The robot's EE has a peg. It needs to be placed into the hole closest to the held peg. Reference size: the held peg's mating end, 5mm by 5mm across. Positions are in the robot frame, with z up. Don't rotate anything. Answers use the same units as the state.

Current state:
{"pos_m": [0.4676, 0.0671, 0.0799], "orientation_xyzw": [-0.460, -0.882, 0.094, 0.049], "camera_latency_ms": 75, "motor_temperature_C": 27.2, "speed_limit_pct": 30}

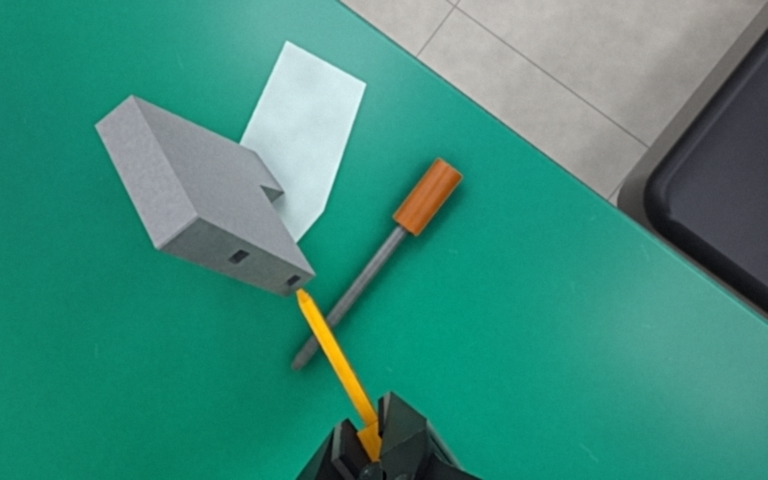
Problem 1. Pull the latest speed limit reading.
30%

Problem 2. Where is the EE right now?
[0.4676, 0.0671, 0.0799]
